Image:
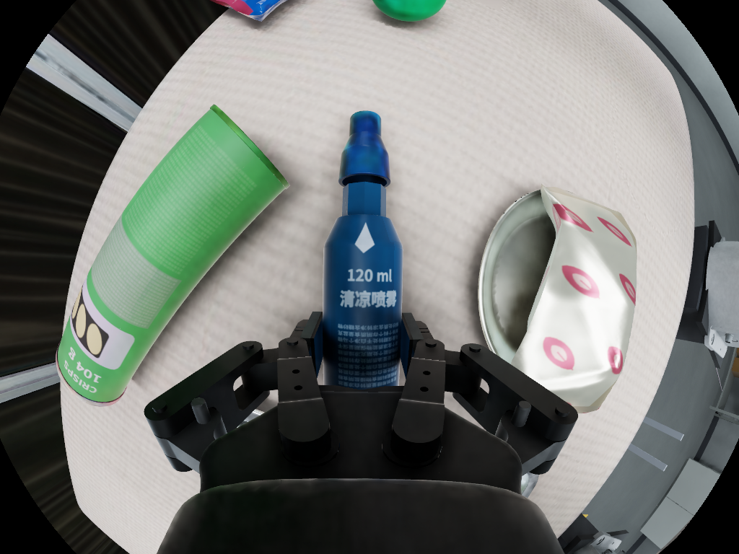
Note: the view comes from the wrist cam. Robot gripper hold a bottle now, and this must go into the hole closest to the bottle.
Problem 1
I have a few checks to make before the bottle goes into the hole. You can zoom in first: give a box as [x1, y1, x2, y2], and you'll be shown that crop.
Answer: [230, 100, 460, 330]
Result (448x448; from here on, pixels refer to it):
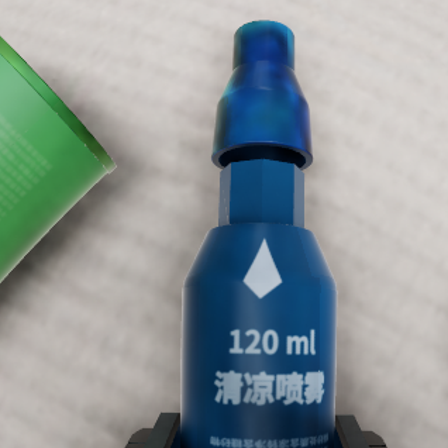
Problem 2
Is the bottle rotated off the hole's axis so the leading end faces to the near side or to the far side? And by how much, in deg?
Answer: Near side, 1°
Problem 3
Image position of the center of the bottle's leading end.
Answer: [262, 172]
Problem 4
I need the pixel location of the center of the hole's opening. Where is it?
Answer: [262, 161]
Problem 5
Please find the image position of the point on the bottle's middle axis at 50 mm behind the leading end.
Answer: [258, 351]
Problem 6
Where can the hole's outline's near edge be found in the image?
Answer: [262, 145]
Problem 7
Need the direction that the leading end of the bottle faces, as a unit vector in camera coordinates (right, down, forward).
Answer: [0.02, -1.00, -0.01]
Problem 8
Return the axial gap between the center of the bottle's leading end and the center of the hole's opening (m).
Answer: 0.004 m
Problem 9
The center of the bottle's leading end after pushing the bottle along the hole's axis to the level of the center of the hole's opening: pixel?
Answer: [262, 158]
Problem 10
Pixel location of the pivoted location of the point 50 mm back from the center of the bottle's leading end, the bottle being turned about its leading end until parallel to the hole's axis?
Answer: [260, 351]
